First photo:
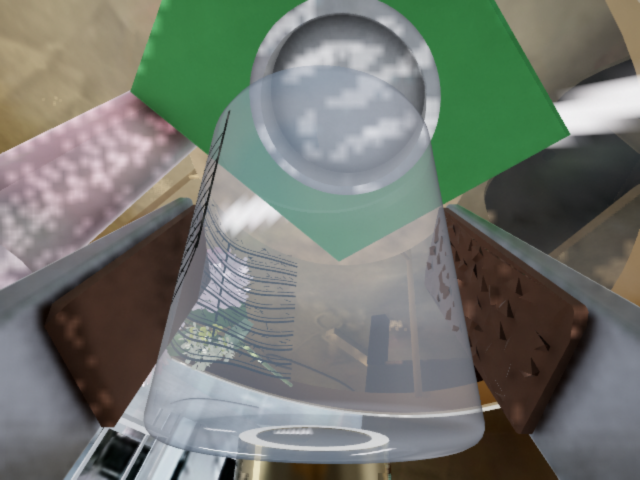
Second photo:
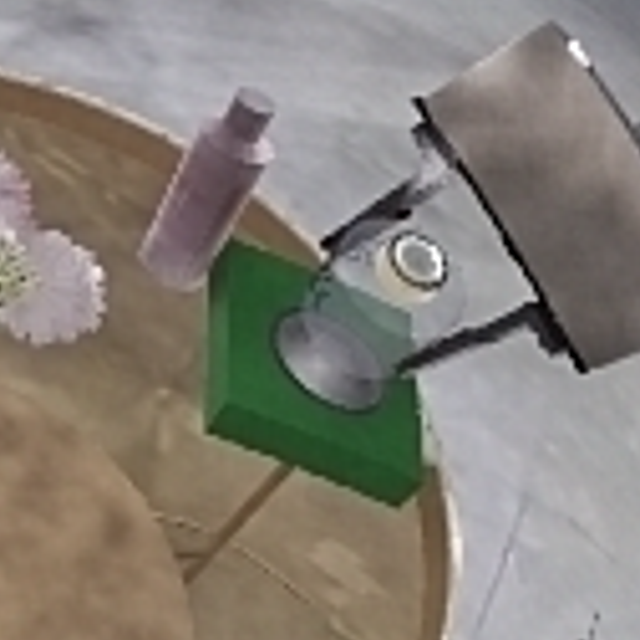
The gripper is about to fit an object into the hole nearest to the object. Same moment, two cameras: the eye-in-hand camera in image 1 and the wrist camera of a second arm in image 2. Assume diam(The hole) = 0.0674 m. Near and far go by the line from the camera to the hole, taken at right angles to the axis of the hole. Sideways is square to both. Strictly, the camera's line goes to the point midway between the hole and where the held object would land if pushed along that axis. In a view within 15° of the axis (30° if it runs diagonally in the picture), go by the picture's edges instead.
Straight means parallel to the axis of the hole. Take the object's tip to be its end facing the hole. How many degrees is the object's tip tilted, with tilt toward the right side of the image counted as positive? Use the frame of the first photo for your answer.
-17°

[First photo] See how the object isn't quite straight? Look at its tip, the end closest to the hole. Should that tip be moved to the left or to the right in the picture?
Right

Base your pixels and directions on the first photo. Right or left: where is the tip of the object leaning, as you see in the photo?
left

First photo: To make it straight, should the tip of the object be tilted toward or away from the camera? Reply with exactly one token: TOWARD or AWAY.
AWAY
